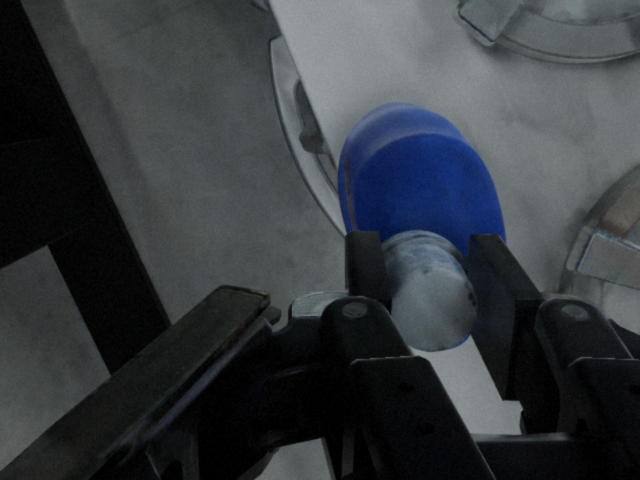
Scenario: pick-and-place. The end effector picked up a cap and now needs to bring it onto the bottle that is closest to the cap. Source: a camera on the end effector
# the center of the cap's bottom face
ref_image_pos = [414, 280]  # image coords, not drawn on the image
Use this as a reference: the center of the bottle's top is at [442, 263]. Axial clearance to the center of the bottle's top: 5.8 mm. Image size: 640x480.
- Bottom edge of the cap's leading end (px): [413, 330]
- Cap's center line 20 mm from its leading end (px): [430, 304]
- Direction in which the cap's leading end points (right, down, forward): [-0.04, -0.21, 0.98]
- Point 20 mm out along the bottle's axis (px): [454, 283]
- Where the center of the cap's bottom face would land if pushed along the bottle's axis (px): [412, 275]
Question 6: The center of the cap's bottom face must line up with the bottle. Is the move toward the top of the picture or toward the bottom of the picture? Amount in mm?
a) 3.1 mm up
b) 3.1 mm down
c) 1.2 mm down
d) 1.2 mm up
a
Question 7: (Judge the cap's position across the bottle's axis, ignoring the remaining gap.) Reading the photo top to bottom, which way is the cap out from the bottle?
Toward the bottom
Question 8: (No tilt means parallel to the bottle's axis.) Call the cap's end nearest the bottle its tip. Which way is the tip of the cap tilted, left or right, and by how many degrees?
Left, 4 degrees
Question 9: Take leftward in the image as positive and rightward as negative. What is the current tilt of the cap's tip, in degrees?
4°
